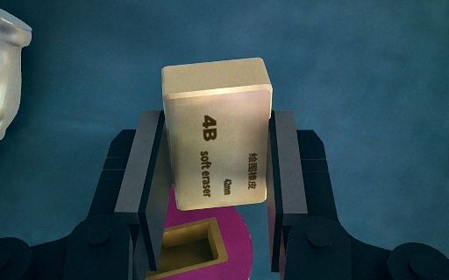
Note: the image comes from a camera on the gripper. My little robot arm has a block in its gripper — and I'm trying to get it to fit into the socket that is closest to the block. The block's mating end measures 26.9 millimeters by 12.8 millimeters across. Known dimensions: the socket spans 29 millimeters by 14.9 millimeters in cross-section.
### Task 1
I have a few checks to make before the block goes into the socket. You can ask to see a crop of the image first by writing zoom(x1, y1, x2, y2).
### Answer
zoom(30, 0, 310, 280)
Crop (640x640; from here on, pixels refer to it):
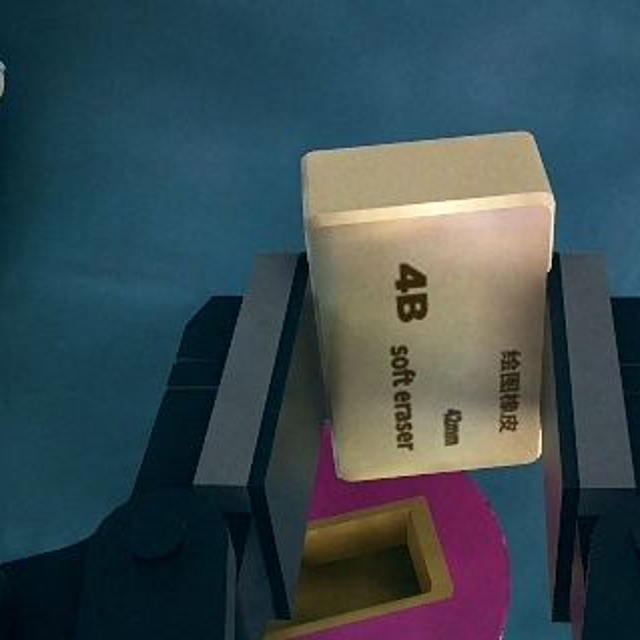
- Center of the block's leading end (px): [435, 441]
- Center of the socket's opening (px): [331, 570]
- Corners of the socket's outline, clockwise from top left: [229, 549], [408, 507], [434, 591], [246, 638]
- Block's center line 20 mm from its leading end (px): [429, 333]
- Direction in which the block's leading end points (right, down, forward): [0.03, 0.74, 0.67]
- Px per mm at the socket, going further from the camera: 6.0
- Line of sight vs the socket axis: 25.0 degrees
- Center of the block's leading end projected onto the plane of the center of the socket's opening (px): [427, 549]
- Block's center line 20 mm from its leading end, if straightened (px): [442, 354]
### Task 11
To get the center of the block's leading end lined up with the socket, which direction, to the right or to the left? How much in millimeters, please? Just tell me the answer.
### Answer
15.0 mm left
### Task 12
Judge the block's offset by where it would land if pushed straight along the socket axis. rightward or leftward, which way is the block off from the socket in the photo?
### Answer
rightward
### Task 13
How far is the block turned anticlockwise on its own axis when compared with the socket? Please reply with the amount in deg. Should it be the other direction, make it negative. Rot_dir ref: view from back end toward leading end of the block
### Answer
-9.2
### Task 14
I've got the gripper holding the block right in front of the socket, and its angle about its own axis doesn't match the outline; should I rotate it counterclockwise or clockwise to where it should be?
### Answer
Rotate it 9.2° counterclockwise.
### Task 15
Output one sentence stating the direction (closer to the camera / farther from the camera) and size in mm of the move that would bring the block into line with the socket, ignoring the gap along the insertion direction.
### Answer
Move it 3.4 mm closer to the camera.
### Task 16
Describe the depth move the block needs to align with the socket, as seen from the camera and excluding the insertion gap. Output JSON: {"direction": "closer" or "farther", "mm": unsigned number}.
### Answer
{"direction": "closer", "mm": 3.4}
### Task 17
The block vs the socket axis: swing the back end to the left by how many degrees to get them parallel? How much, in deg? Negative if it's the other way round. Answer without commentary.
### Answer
-4.4
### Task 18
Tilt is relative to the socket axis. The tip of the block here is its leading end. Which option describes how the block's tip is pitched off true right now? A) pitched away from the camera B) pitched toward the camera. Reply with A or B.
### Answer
B
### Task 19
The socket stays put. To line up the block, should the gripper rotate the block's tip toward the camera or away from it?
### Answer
Rotate the tip 10.3° away from the camera.
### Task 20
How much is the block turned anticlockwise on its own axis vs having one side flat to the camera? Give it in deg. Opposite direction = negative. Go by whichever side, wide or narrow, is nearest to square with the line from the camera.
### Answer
4.1
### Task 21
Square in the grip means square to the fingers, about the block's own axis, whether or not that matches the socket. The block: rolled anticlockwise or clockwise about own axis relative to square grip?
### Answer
Anticlockwise
